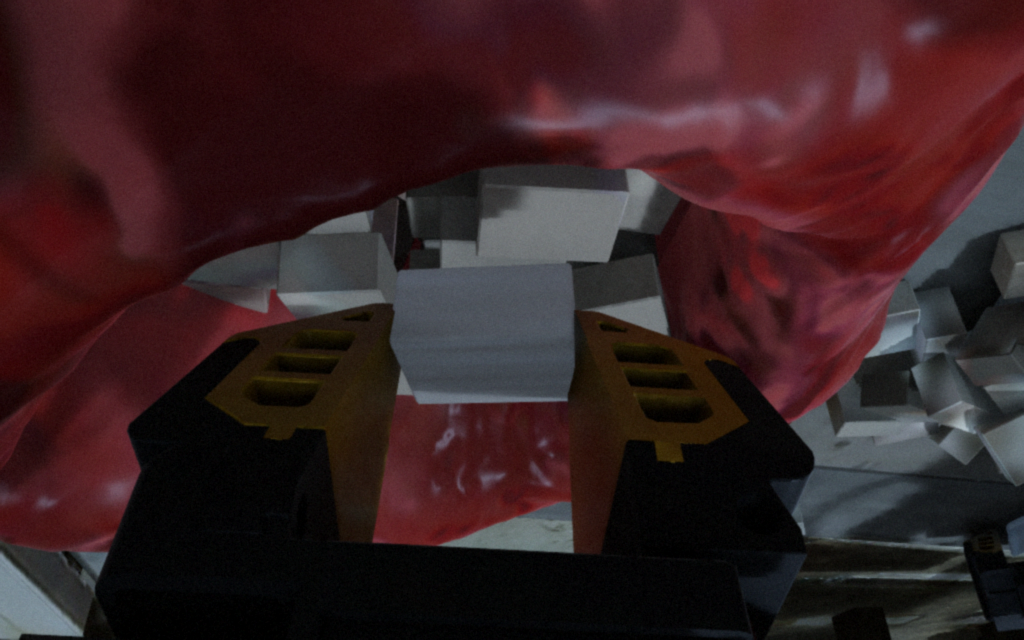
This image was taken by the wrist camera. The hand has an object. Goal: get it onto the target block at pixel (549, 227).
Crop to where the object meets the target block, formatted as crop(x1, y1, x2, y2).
crop(260, 20, 680, 440)
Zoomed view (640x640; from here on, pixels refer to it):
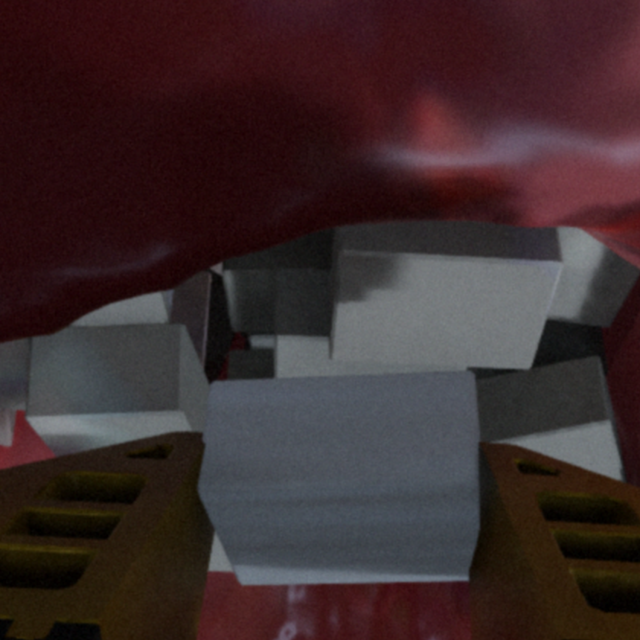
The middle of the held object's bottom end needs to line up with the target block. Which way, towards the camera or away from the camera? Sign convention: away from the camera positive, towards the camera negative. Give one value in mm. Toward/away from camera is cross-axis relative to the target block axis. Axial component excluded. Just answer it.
13
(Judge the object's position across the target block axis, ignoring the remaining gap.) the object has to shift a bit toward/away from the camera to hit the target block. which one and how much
away, 13 mm
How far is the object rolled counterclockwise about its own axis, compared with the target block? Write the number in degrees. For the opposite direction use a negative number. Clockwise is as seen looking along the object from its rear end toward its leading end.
12.2
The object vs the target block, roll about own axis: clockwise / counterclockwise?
counterclockwise
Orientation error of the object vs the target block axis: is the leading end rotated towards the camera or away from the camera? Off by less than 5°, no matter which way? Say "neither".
neither
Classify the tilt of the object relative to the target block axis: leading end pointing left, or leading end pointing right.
right
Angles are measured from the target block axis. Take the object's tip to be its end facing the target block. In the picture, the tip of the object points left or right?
right
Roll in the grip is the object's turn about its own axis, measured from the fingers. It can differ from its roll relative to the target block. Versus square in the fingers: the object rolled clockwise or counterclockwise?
counterclockwise
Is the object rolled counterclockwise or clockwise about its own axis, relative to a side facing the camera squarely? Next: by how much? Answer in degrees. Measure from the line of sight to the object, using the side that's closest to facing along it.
counterclockwise, 9.6°
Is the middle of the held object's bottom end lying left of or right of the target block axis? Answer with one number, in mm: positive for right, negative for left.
-14
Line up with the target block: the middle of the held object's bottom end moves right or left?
right
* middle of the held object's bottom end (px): (353, 430)
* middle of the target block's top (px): (441, 315)
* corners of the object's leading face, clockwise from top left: (209, 378), (474, 367), (483, 477), (250, 484)
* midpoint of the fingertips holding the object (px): (347, 477)
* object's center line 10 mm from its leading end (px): (350, 490)
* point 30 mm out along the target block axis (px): (450, 466)
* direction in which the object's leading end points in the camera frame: [0.04, -0.84, 0.55]
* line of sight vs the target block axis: 48.9°
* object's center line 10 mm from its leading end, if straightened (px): (354, 489)
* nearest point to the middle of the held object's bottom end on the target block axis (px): (451, 477)
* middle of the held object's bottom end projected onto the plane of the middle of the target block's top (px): (352, 265)
